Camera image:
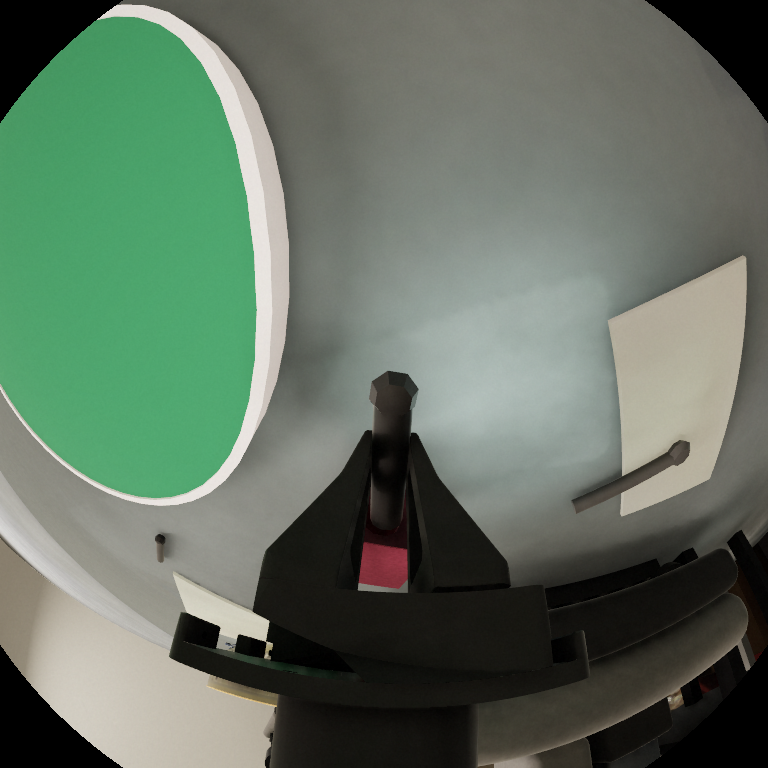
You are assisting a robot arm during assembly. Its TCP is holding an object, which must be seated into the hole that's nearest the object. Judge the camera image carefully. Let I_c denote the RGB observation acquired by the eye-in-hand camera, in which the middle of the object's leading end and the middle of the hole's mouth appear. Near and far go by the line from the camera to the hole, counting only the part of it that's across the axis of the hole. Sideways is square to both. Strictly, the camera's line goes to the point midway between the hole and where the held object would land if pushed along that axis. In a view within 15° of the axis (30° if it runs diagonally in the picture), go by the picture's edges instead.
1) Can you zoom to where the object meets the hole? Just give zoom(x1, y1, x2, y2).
zoom(310, 420, 470, 580)
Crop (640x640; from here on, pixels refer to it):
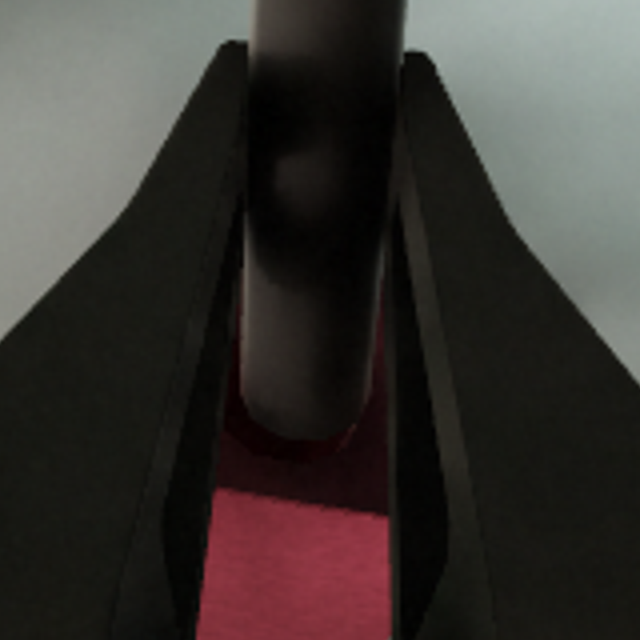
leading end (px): (305, 395)
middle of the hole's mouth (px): (283, 396)
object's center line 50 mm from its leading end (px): (330, 56)
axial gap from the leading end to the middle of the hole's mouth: 3.5 mm
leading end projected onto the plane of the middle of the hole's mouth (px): (296, 410)
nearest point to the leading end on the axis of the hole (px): (291, 381)
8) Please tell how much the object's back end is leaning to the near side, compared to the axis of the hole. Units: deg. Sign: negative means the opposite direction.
-4
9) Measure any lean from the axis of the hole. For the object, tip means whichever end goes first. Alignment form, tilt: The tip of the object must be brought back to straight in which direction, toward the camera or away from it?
The tip must be brought back 4° away from the camera.
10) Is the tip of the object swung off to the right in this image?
Yes.
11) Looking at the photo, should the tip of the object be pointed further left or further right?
It should be pointed further left.
